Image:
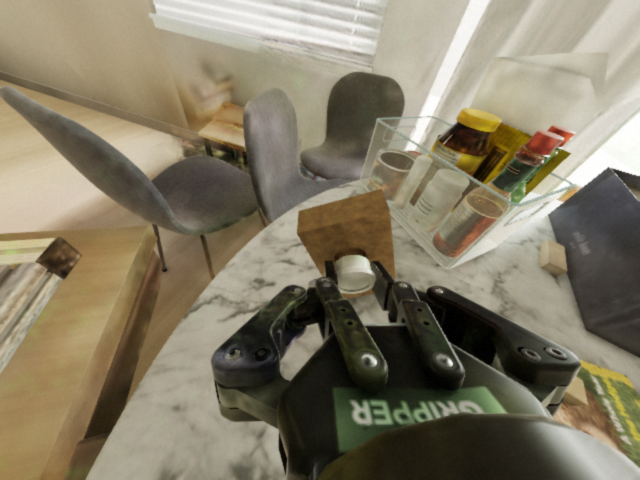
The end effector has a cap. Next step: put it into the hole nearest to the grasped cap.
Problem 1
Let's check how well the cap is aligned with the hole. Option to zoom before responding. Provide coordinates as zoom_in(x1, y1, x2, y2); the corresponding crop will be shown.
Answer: zoom_in(300, 180, 410, 290)
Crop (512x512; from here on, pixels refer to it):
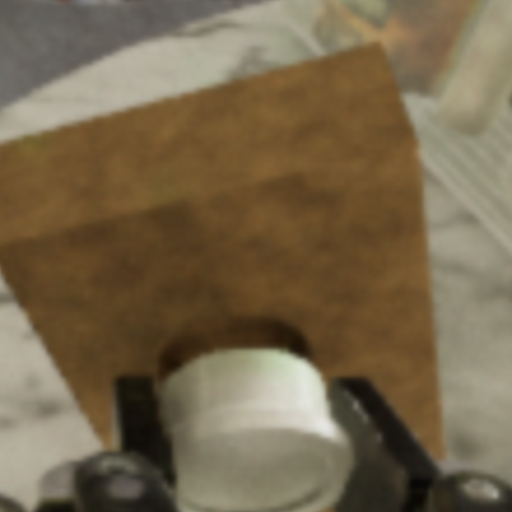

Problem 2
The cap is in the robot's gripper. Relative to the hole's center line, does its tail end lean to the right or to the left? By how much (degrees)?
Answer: 0 degrees

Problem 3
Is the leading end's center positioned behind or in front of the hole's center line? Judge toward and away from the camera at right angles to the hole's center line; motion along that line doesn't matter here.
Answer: in front
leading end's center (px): [239, 396]
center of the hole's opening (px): [234, 365]
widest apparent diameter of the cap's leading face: 166 px
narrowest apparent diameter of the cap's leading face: 90 px
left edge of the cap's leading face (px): [158, 406]
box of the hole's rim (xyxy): [156, 316, 313, 408]
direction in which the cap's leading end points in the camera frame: [-0.02, -0.76, 0.65]
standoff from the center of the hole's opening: 17.1 mm
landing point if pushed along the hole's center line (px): [228, 320]
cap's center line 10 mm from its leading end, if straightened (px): [247, 446]
